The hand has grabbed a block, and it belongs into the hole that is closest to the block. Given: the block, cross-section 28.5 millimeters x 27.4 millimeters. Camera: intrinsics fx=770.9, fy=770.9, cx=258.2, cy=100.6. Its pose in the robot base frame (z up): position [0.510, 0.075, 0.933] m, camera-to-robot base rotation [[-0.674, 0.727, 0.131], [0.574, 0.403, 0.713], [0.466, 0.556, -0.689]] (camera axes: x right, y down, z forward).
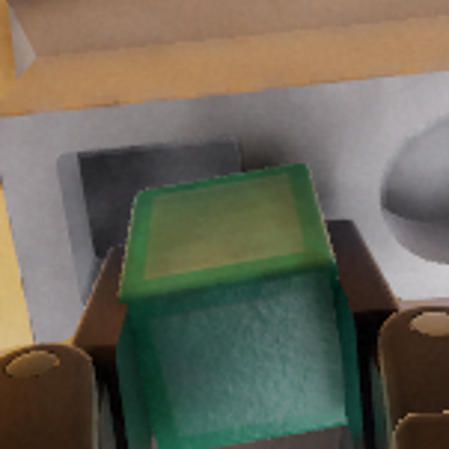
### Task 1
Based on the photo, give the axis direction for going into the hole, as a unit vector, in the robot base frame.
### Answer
[-0.04, 0.52, -0.85]
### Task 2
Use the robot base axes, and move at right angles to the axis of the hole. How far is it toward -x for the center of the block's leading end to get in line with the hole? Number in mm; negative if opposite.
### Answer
-7
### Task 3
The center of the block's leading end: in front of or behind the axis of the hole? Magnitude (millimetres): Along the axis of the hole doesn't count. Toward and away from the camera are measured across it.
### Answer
behind, 2 mm
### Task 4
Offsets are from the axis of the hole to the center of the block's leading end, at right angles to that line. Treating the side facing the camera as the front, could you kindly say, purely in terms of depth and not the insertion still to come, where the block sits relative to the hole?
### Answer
Behind it
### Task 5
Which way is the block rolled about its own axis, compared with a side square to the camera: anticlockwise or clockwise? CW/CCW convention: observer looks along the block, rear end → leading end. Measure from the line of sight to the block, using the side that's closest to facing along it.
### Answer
anticlockwise
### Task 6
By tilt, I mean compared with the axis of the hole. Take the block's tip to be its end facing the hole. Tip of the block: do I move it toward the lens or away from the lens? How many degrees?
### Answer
Away from the lens, 5°
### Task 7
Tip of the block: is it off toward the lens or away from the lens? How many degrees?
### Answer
Toward the lens, 5°
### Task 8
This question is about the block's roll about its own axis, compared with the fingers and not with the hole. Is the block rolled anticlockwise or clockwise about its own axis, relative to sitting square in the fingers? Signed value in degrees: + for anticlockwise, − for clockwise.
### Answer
5
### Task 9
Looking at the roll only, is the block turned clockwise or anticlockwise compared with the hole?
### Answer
anticlockwise
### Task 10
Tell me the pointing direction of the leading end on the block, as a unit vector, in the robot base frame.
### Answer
[-0.10, 0.47, -0.88]
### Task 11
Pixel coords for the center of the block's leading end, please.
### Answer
[234, 245]
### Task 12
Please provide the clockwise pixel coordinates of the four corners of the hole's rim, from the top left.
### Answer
[54, 154], [237, 134], [253, 288], [82, 308]
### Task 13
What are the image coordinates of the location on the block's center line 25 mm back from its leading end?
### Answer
[241, 345]
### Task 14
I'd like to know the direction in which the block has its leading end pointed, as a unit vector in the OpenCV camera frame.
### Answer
[-0.07, -0.37, 0.93]
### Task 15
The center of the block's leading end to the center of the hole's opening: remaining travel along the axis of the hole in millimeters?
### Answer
3 mm
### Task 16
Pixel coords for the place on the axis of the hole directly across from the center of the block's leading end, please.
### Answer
[156, 233]
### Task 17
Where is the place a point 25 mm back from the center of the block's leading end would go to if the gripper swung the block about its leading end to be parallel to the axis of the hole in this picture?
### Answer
[241, 332]
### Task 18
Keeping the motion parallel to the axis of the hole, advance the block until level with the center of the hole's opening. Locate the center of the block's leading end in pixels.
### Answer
[234, 236]
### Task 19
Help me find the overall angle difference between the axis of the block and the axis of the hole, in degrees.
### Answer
5 deg
